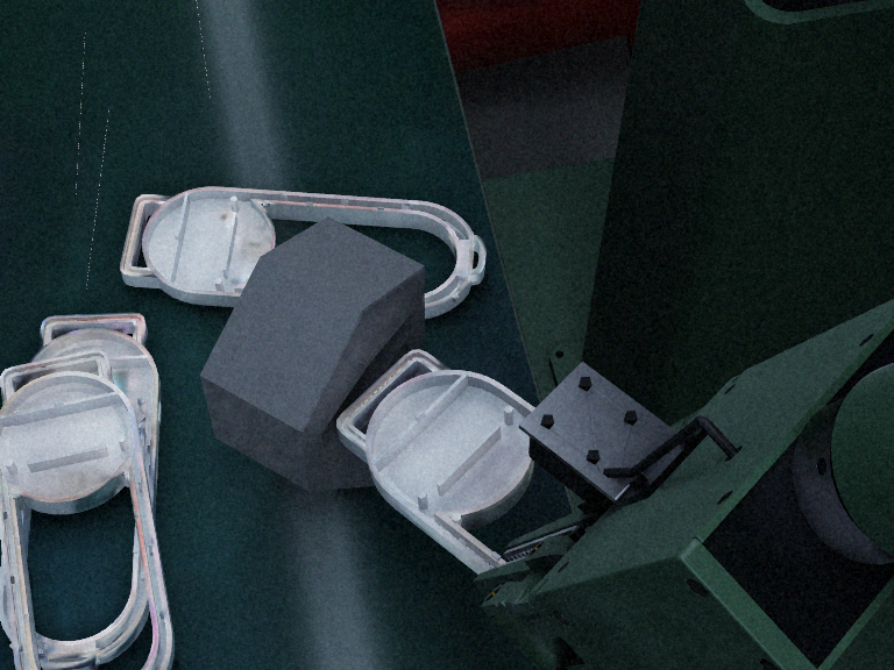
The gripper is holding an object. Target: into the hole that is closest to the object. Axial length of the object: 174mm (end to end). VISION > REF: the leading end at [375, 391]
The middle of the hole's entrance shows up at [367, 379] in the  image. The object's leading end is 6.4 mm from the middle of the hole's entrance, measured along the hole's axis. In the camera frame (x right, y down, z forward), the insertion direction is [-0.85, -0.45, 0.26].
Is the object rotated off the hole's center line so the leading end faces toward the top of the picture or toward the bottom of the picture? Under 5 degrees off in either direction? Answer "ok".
Up

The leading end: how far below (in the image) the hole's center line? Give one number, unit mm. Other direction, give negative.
2.6

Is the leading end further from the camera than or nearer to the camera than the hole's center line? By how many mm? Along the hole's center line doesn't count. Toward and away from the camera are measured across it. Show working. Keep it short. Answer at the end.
Leading end at [375, 391], hole at [367, 379]
Gap along the axis ≈ 6.4 mm
Pushed straight in, it lands at [361, 383]
Its miss has a component of 4.0 px nearer to the camera
Scale that way ≈ 0.75 px/mm
Offset = 4.0 / 0.75 = 5.3 mm
Answer: Nearer, 5.3 mm

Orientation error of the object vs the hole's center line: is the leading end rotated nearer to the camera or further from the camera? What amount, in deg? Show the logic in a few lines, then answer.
If it were straight, the object would be seen about 73° from end-on
It's seen about 63° from end-on
Its tail end leans 73 - 63 = 10° nearer to the camera, so its leading end points further from the camera
Answer: Further, 10 degrees
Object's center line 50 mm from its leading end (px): [470, 462]
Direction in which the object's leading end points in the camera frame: [-0.74, -0.52, 0.43]
